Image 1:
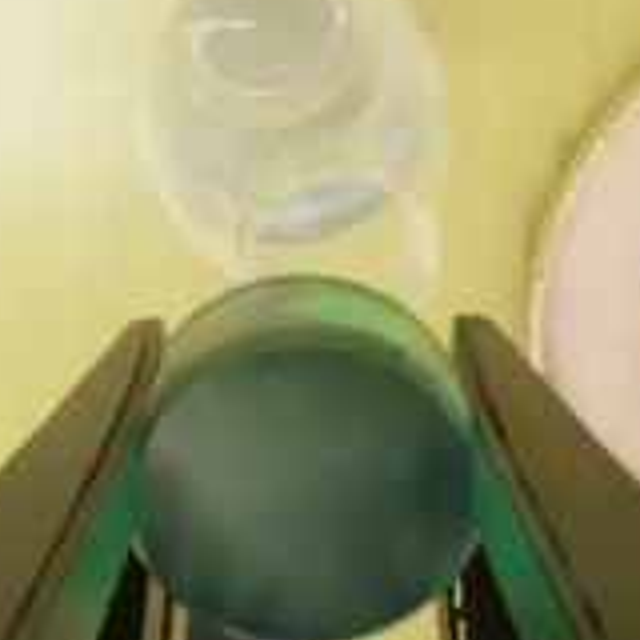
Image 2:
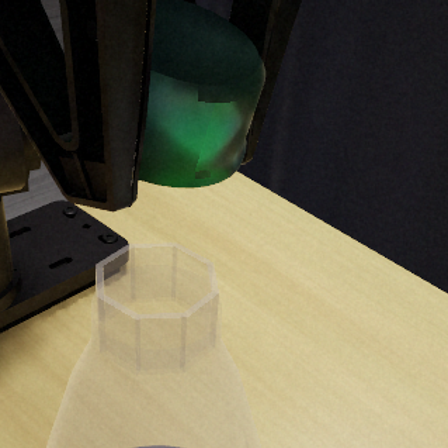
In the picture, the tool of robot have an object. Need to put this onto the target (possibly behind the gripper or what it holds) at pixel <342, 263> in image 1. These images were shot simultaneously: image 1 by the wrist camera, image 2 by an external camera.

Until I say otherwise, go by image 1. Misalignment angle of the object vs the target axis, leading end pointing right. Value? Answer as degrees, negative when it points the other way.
1
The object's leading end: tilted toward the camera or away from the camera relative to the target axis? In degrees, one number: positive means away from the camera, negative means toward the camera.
12
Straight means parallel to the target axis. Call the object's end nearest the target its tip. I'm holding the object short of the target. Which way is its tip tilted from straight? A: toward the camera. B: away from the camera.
B
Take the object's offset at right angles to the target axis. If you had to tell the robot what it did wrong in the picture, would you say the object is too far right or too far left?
I'd say it's too far left.
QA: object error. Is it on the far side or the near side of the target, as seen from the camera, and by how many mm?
Far side, 5.4 mm
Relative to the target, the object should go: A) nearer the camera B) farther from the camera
A
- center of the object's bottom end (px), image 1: (303, 430)
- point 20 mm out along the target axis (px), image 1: (367, 334)
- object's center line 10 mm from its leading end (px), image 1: (304, 467)
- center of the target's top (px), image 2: (157, 278)
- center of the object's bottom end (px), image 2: (159, 130)
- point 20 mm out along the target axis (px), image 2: (158, 191)
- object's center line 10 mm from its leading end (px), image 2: (170, 83)
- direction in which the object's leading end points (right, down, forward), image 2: [-0.33, 0.64, 0.69]
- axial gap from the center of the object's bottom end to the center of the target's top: 26.5 mm
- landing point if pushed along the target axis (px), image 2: (158, 247)
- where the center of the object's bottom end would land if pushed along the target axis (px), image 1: (283, 319)
